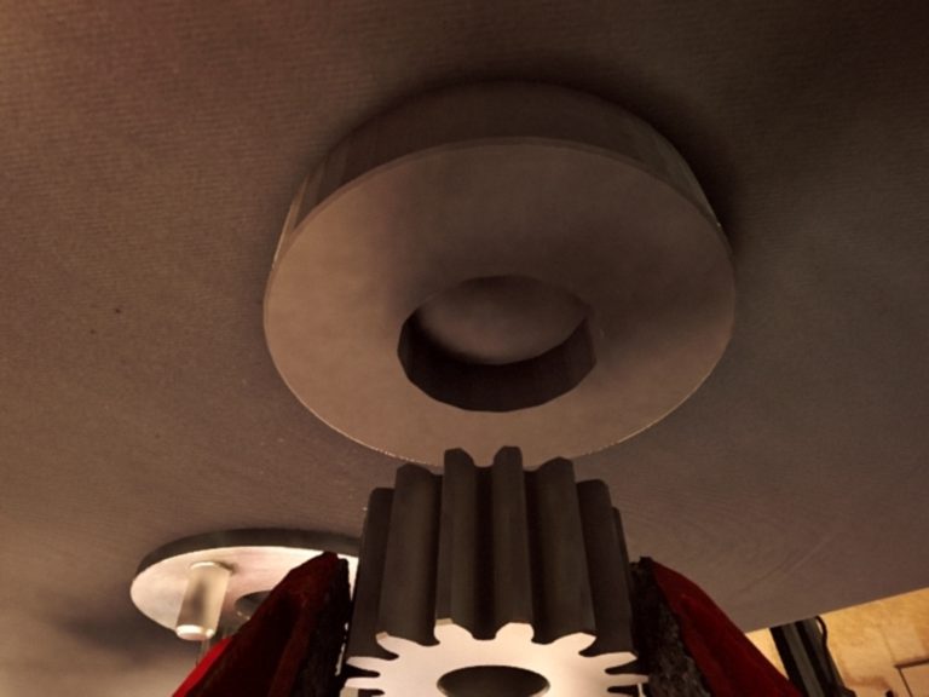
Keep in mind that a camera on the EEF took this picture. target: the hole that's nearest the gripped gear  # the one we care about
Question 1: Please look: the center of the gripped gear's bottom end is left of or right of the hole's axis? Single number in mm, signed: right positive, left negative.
-4

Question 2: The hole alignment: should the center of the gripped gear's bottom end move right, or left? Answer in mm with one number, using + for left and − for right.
-4

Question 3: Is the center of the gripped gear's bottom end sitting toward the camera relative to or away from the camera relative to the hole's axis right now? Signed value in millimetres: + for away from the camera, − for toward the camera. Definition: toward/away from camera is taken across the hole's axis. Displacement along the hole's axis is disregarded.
-1

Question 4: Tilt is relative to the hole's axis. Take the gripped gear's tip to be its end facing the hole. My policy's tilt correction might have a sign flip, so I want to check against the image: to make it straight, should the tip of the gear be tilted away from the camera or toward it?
The tip should be tilted toward the camera.

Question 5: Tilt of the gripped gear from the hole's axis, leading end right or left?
Right

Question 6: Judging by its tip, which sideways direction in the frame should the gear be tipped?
Left
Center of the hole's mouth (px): (499, 352)
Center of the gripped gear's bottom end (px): (490, 522)
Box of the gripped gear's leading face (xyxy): [365, 443, 619, 580]
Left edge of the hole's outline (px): (398, 358)
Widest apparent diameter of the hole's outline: 204 px
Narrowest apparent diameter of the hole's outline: 136 px
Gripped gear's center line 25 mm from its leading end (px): (493, 684)
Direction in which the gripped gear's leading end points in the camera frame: [0.02, -0.68, 0.74]
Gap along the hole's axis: 39 mm
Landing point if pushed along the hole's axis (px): (481, 349)
